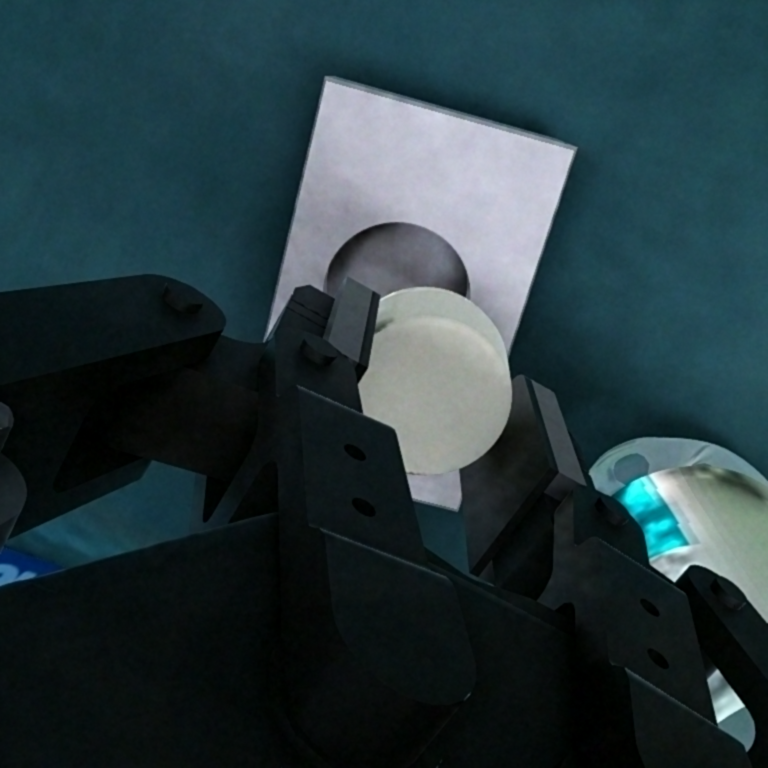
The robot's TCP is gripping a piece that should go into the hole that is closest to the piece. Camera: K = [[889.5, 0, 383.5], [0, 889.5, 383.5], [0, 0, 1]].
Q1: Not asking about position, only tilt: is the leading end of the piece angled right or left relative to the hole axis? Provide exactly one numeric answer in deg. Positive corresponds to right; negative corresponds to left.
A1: 0
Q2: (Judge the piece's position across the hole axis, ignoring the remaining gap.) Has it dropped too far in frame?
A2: Yes
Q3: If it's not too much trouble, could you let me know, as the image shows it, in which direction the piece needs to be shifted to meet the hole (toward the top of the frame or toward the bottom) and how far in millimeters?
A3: Toward the top of the frame, 4.9 mm
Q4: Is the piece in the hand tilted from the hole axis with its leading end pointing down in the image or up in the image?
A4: up
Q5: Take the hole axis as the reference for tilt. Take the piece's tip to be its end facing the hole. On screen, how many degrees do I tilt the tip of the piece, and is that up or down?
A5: 3°, down
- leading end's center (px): (423, 361)
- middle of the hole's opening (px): (396, 296)
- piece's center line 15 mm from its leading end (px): (424, 392)
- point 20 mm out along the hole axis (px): (395, 319)
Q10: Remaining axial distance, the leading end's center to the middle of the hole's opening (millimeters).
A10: Unclear from nearly end-on: probably 15 to 36 mm. A side view would help.
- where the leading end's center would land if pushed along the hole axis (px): (420, 317)
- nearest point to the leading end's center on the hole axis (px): (395, 337)
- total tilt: 3°
